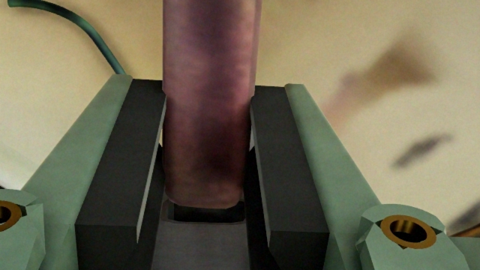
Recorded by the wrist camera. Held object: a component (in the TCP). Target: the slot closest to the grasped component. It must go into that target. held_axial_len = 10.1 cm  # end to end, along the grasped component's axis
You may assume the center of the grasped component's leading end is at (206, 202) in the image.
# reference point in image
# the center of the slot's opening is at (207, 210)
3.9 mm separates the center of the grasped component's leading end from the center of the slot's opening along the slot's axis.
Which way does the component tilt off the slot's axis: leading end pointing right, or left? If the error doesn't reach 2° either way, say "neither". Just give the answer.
neither

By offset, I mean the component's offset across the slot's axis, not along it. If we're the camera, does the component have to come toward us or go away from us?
away from us
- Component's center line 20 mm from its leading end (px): (209, 122)
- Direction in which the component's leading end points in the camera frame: [-0.06, 0.90, 0.44]
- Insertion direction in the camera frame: [-0.06, 0.90, 0.44]
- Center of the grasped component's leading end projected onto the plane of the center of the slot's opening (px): (205, 216)
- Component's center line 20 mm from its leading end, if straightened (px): (209, 122)
